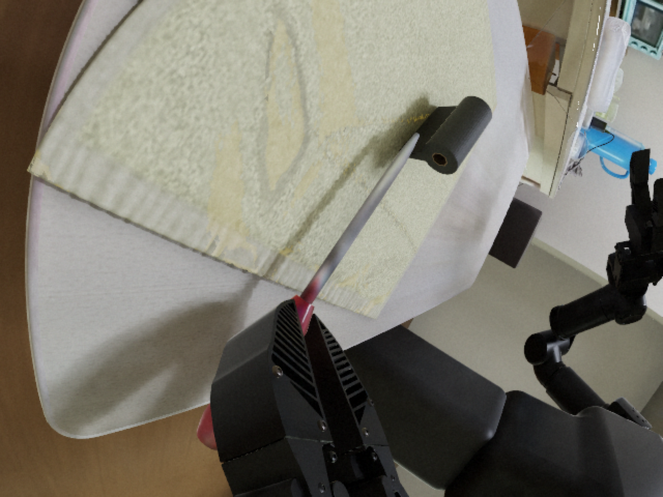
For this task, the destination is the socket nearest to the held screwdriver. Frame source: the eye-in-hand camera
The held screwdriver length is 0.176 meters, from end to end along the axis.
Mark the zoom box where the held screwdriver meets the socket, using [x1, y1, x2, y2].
[360, 80, 470, 190]
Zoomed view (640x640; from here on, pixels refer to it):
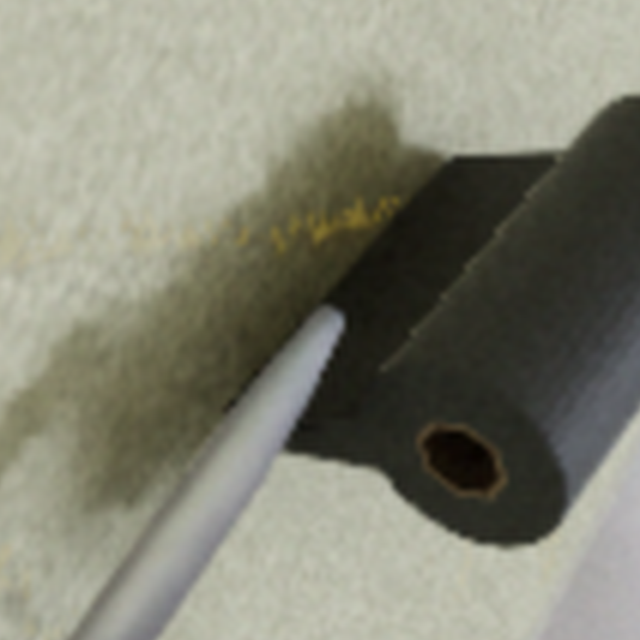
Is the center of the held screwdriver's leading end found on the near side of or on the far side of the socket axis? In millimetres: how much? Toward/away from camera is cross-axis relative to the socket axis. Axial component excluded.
Near side, 7 mm
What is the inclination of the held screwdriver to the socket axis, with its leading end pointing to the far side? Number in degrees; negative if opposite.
-5.1
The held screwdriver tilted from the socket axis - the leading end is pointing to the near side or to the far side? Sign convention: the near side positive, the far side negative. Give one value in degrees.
5.1
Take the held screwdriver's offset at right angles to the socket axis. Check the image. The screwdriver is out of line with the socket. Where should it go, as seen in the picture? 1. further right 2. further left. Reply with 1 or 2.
1
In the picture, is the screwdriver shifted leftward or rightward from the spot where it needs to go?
It's shifted leftward.
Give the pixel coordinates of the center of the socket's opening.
(460, 459)
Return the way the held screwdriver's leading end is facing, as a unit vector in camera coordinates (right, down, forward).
[0.56, -0.81, 0.17]
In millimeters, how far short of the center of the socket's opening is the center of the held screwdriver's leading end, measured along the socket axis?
2 mm
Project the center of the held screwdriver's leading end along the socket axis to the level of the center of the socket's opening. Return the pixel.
(346, 299)
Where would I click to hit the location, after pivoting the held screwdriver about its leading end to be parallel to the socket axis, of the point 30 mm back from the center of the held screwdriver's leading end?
(139, 533)
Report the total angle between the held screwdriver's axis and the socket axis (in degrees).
7.2°
